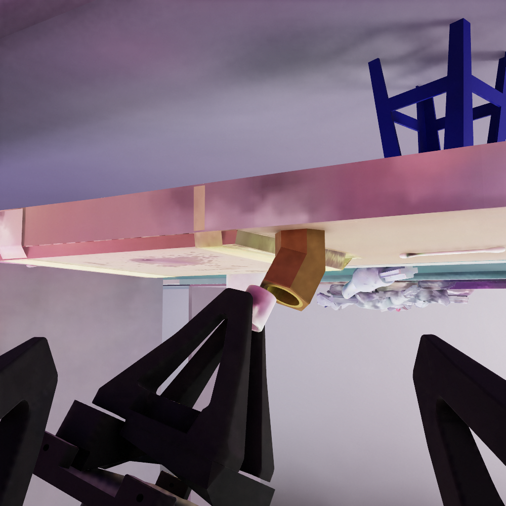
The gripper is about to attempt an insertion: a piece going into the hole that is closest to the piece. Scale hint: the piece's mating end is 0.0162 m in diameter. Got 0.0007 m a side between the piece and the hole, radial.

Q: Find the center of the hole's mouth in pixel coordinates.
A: (283, 296)
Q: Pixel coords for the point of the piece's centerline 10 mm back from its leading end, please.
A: (253, 310)
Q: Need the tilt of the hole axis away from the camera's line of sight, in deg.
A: 71
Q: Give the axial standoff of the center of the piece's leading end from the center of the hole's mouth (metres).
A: 0.0033
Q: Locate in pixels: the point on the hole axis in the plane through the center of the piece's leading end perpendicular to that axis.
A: (280, 301)
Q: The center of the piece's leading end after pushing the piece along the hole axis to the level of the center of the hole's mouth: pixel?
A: (265, 287)
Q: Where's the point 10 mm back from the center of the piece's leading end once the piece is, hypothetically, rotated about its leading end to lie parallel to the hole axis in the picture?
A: (253, 310)
